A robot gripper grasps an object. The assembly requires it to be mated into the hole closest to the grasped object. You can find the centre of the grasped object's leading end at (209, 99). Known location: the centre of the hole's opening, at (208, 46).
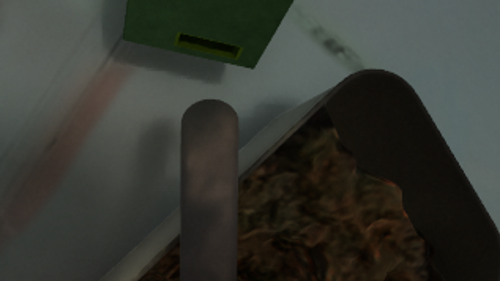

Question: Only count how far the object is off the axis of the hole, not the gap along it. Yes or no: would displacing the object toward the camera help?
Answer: No
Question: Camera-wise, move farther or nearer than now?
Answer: Farther
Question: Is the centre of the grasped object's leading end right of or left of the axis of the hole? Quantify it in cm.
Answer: 0.05 cm right
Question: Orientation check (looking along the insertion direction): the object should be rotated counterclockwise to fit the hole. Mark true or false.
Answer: False
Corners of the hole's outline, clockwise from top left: (180, 33), (240, 47), (235, 58), (176, 45)
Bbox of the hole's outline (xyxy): [176, 33, 240, 58]
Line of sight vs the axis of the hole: 41°
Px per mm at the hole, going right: 2.4
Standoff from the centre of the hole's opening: 3.04 cm
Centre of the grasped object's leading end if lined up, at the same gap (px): (208, 104)
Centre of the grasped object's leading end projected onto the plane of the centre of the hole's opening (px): (209, 41)
